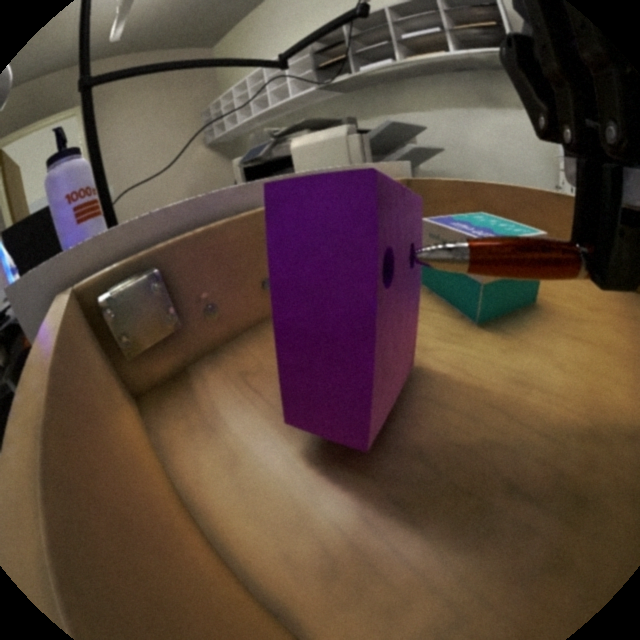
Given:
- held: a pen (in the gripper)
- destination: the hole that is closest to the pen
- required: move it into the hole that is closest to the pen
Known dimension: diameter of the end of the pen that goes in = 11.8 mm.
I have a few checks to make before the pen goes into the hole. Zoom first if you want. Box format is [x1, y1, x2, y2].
[370, 130, 630, 390]
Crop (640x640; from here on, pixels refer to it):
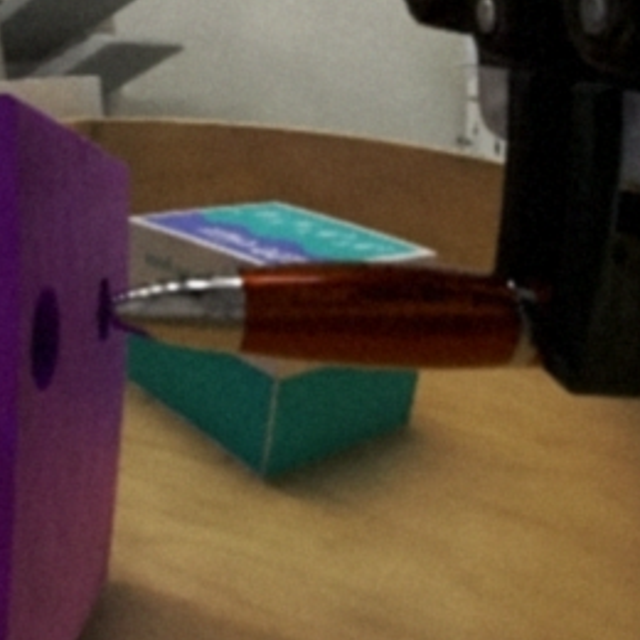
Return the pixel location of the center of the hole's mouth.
(46, 339)
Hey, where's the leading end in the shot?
(110, 311)
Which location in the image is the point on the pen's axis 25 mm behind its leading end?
(311, 313)
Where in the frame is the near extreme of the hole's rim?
(30, 339)
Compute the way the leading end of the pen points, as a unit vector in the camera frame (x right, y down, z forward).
[-0.96, 0.00, 0.29]
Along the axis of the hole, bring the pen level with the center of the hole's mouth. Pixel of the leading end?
(53, 307)
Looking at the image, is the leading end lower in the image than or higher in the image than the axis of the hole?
higher
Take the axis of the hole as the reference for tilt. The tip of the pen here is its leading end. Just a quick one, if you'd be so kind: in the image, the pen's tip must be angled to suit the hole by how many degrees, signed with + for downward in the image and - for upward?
-5°
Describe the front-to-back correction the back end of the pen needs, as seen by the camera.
Leaning toward the camera
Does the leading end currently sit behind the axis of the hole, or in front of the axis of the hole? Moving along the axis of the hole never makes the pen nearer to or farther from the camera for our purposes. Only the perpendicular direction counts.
behind
